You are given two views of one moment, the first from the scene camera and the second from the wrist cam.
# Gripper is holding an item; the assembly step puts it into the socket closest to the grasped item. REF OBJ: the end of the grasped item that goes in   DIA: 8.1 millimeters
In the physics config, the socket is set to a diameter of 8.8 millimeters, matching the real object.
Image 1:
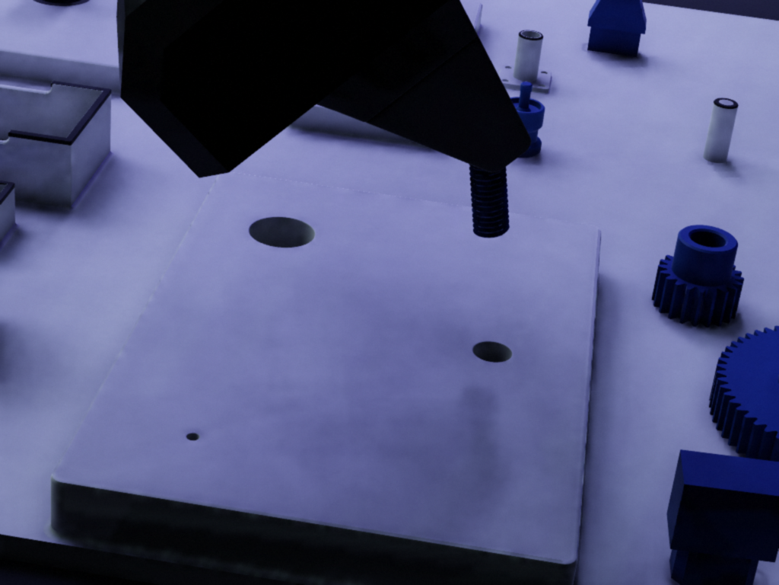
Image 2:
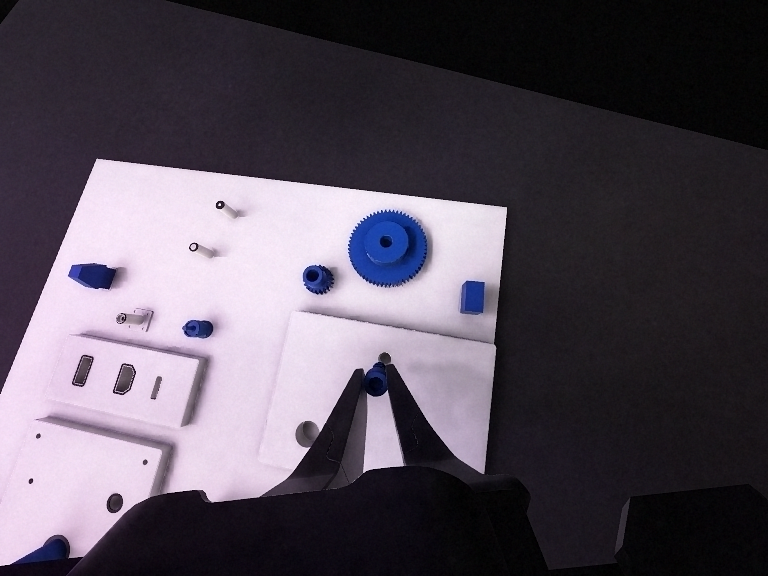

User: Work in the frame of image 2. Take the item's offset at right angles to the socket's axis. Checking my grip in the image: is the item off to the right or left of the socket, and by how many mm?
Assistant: Left, 0.9 mm

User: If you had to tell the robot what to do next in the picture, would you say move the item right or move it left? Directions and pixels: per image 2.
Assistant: I'd say move it right.

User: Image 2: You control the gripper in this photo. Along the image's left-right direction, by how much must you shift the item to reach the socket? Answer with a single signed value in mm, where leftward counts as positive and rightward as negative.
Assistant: -0.9 mm

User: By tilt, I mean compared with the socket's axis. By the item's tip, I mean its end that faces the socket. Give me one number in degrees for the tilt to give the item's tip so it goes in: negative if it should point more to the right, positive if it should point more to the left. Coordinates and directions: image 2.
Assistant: -1.6°

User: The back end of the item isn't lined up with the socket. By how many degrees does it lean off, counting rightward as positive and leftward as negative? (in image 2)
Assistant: +1.6°

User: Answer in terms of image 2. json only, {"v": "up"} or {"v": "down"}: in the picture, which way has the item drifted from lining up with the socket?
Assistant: {"v": "down"}

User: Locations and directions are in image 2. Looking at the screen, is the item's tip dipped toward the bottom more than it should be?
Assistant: No

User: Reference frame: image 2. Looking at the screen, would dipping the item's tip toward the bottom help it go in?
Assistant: Yes
